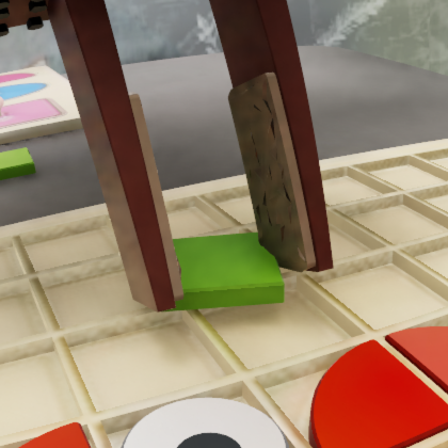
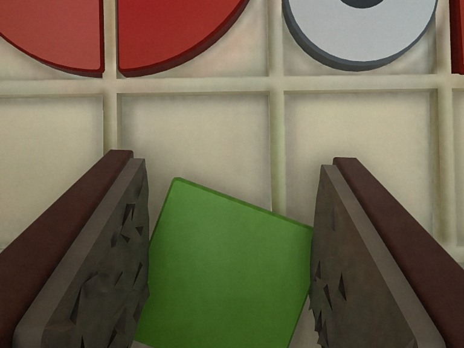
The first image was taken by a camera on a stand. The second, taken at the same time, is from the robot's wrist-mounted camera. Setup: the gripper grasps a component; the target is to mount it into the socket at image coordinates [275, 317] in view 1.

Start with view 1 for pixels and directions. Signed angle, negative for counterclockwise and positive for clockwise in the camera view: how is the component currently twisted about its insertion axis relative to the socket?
21°
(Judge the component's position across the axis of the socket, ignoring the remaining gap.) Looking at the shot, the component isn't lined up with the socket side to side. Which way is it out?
Left
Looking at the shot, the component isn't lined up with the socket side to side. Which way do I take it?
Right
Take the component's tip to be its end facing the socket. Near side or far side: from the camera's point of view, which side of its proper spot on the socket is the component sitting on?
Far side
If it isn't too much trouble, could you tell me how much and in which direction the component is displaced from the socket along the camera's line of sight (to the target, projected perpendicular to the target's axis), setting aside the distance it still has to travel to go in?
14 mm away from the camera
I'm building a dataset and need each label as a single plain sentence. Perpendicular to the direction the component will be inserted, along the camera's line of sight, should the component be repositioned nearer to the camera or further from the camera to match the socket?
It should be repositioned nearer to the camera.
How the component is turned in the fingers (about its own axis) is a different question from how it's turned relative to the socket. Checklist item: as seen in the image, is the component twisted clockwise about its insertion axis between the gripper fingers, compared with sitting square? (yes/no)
Yes
